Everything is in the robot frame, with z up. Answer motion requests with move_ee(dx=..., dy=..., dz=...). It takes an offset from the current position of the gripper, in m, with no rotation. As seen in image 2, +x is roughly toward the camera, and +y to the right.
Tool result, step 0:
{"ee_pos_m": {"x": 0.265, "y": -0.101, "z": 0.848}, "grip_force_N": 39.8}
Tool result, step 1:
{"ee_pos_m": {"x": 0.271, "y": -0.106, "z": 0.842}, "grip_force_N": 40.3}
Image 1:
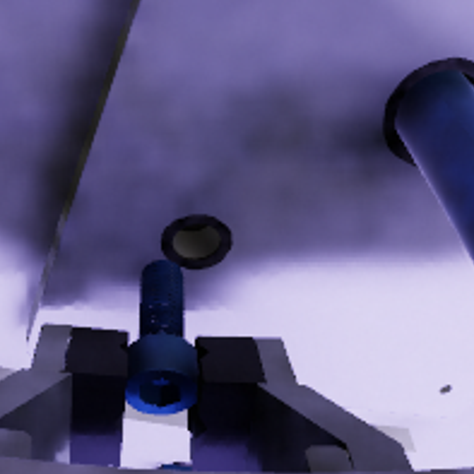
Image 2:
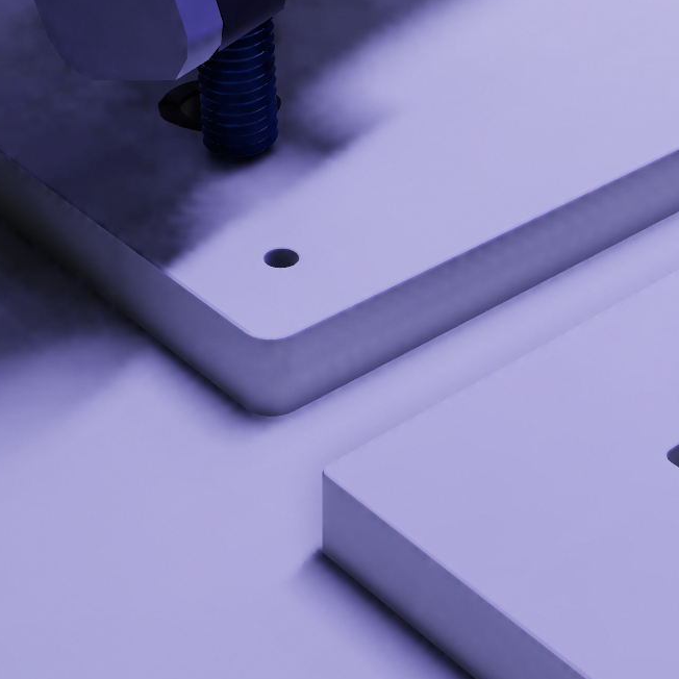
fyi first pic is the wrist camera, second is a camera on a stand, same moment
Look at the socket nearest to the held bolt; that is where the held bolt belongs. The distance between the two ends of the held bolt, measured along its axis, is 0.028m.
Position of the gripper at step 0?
{"x": 0.265, "y": -0.101, "z": 0.848}
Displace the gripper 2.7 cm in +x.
move_ee(dx=0.027, dy=0.000, dz=0.000)
